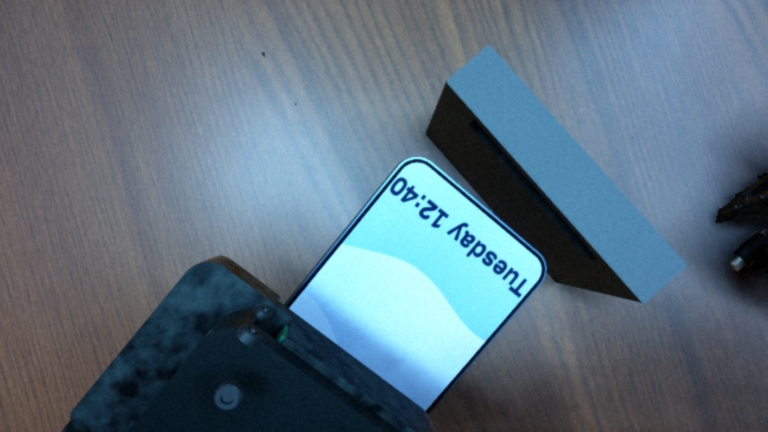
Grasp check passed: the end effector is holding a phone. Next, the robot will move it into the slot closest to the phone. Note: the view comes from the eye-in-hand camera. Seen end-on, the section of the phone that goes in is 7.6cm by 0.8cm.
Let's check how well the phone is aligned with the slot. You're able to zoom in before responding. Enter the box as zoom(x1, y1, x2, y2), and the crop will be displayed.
zoom(330, 0, 730, 400)
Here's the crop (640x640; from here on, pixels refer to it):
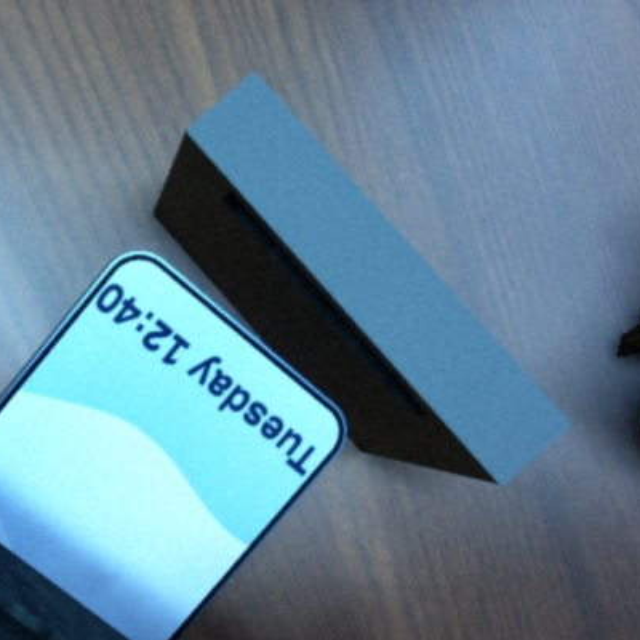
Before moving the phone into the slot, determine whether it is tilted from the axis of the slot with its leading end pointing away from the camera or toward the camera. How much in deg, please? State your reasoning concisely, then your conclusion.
If it were straight, the phone would be seen about 77° from end-on
It's seen about 84° from end-on
Its rear end leans 84 - 77 = 7° away from the camera, so its leading end points toward the camera
Answer: toward, 7°
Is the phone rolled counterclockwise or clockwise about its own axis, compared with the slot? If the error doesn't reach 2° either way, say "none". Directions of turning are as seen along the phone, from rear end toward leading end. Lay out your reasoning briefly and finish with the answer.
Across its leading end, its midline runs from (146, 246) to (343, 412)
Matched to the slot, that would run from (145, 248) to (351, 416)
So it's rolled about 9° clockwise
Answer: clockwise
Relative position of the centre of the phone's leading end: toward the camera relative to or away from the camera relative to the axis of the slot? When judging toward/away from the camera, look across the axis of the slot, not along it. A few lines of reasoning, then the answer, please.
Leading end at (247, 331), slot at (322, 304)
Gap along the axis ≈ 21.9 mm
Pushed straight in, it lands at (311, 275)
Its miss has a component of 12.2 px toward the camera
Scale that way ≈ 1.35 px/mm
Offset = 12.2 / 1.35 = 9.0 mm
Answer: toward
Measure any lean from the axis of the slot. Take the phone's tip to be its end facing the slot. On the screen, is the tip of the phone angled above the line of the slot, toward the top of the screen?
Yes
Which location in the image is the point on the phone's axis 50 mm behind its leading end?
(121, 481)
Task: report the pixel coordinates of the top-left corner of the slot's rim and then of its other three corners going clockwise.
(229, 189), (430, 416), (411, 414), (221, 200)
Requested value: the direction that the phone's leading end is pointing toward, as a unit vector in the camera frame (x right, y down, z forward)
[0.64, -0.77, -0.06]
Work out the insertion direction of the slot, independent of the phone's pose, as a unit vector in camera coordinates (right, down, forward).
[0.76, -0.65, 0.04]
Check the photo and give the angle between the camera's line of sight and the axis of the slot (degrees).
71°
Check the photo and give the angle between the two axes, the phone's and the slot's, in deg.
11°
